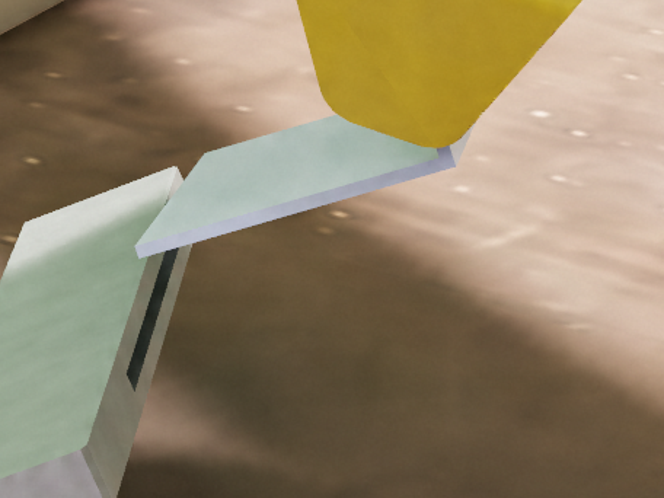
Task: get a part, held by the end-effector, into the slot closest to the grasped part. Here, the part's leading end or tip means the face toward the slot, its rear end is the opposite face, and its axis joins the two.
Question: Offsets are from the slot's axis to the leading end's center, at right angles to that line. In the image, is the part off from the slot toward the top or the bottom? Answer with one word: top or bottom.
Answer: top
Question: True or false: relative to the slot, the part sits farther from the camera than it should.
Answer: False
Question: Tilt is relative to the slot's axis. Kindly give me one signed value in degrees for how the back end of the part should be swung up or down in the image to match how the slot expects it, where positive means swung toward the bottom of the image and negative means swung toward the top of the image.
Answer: -4°
